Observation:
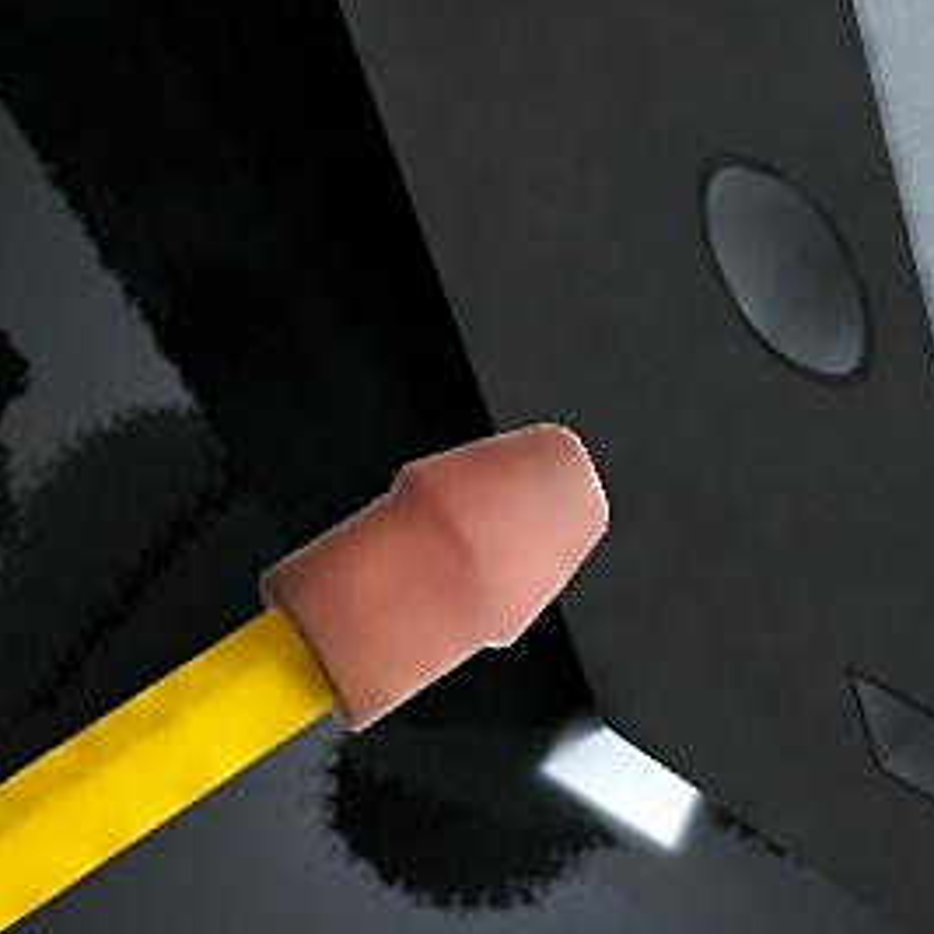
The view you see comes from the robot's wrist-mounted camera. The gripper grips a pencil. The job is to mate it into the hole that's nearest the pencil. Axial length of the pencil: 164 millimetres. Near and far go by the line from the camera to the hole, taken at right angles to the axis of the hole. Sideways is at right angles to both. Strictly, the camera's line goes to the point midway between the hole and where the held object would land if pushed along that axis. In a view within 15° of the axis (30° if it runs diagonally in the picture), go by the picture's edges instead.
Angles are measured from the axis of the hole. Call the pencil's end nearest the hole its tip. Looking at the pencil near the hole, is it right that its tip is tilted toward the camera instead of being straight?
Yes
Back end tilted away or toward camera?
away
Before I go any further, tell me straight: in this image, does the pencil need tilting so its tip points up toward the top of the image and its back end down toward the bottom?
Yes
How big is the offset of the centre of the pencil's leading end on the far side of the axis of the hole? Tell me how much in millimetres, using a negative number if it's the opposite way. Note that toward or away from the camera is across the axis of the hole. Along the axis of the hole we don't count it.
2.9
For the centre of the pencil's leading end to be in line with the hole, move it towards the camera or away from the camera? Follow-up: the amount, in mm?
2.9 mm towards
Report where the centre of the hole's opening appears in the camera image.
[783, 272]
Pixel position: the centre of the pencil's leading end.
[585, 470]
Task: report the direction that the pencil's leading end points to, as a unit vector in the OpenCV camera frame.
[0.82, -0.48, 0.32]
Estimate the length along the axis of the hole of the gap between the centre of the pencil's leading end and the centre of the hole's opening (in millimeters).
20.0
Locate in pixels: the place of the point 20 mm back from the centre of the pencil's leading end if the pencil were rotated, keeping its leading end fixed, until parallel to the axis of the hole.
[351, 646]
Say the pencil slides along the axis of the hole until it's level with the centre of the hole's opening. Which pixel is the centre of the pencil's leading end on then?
[790, 315]
